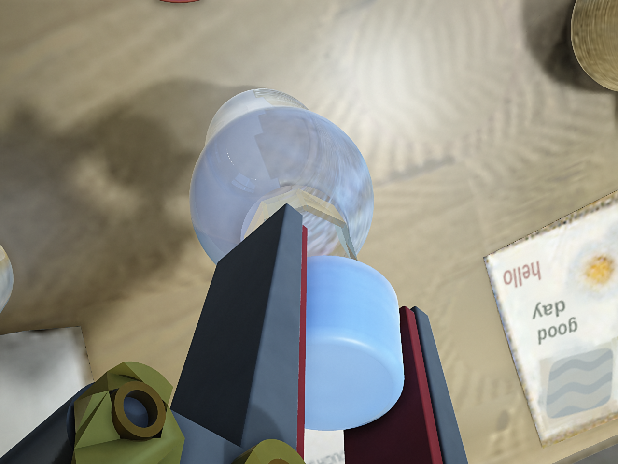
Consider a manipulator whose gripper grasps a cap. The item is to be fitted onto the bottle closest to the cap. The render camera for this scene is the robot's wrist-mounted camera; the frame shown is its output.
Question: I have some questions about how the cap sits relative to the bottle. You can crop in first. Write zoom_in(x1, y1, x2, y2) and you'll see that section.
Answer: zoom_in(170, 150, 480, 460)
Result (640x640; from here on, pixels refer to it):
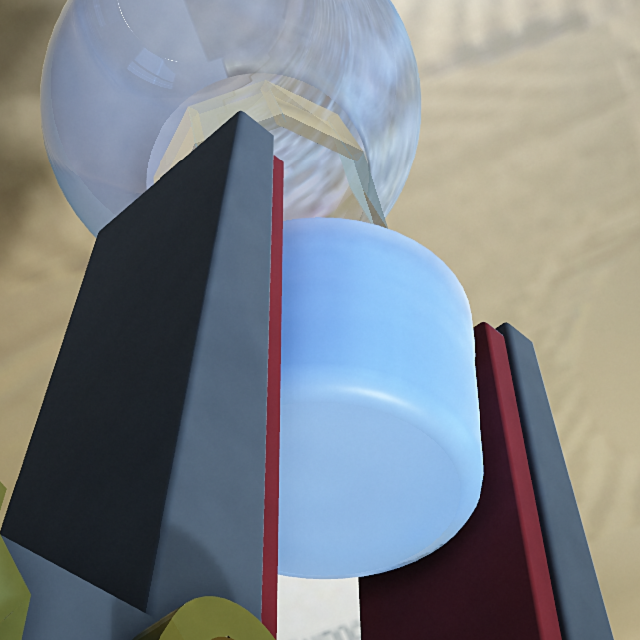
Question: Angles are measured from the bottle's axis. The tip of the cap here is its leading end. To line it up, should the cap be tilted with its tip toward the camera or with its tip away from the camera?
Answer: Tilt it 19.0° with its tip away from the camera.
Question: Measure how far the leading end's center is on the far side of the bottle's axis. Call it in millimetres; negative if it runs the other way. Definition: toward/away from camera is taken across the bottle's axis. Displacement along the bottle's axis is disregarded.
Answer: 9
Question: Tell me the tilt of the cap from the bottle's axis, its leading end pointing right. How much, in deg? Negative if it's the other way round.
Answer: 15.1
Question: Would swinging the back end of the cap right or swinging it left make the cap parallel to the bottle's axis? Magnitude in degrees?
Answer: Right, 15.1 degrees
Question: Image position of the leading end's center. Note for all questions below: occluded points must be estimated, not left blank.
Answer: [322, 323]
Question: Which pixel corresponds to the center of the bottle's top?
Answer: [273, 227]
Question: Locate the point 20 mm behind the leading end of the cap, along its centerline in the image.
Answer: [320, 473]
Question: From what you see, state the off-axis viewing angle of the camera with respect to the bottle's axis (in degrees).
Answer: 19.6 degrees
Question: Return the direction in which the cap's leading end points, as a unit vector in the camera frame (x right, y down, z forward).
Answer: [0.04, -0.62, 0.78]
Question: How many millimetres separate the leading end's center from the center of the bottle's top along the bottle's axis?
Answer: 9 mm
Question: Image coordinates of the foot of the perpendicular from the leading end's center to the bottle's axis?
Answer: [283, 255]
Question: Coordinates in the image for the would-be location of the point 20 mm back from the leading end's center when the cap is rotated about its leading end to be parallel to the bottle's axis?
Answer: [354, 407]
